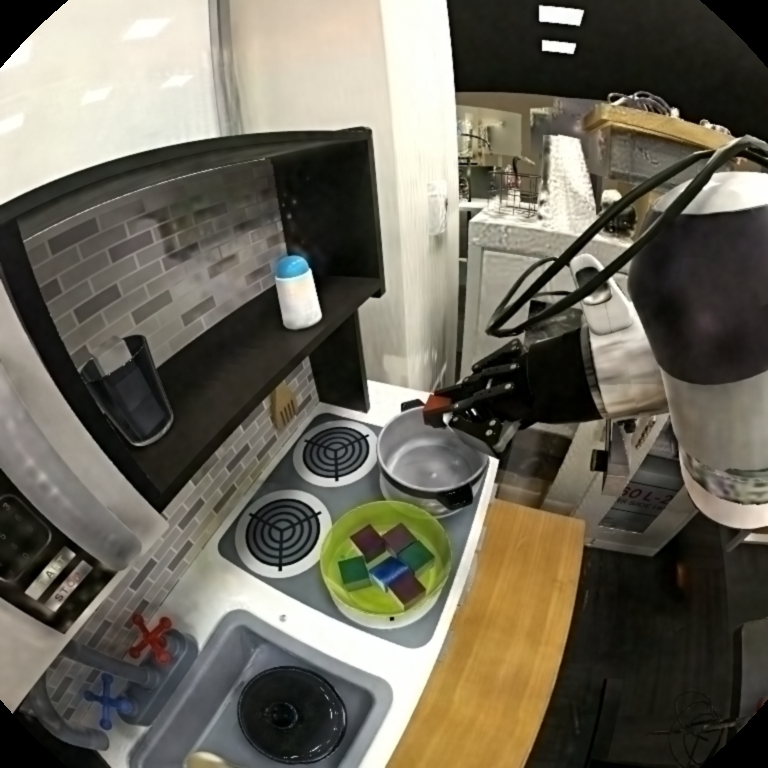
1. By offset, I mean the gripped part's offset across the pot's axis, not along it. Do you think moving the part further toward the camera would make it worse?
No

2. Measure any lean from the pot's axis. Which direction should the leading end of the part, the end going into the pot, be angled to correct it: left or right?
left

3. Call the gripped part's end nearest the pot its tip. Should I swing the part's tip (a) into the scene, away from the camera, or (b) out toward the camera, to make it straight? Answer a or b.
b

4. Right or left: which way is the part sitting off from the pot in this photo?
right

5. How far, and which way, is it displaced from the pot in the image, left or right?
4.8 mm right

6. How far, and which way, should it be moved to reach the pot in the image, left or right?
4.8 mm left
